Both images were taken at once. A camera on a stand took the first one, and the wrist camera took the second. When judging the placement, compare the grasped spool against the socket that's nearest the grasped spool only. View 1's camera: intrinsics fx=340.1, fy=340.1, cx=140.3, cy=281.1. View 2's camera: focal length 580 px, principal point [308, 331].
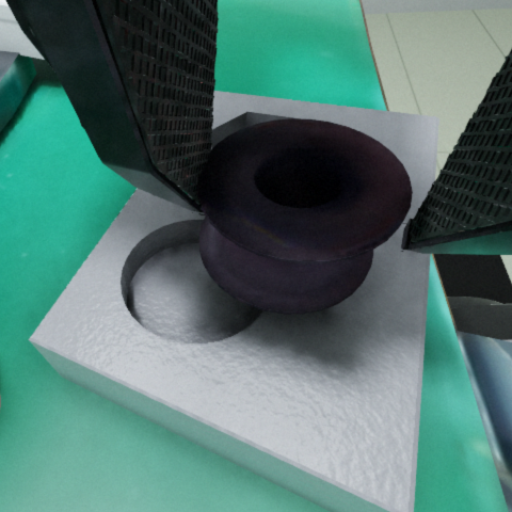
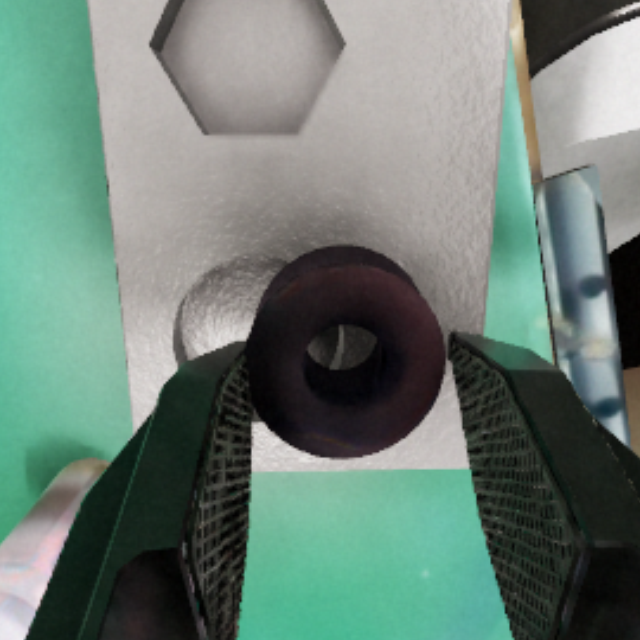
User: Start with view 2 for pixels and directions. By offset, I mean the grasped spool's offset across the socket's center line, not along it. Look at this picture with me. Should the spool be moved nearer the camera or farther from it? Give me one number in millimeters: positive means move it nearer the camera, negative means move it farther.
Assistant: -5.8 mm
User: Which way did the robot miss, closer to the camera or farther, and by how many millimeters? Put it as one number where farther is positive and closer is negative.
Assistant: -5.8 mm
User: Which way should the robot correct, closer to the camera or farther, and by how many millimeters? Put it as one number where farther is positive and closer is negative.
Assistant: +5.8 mm
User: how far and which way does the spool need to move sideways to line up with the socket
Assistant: 16.4 mm left
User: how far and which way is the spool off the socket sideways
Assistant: 16.4 mm right
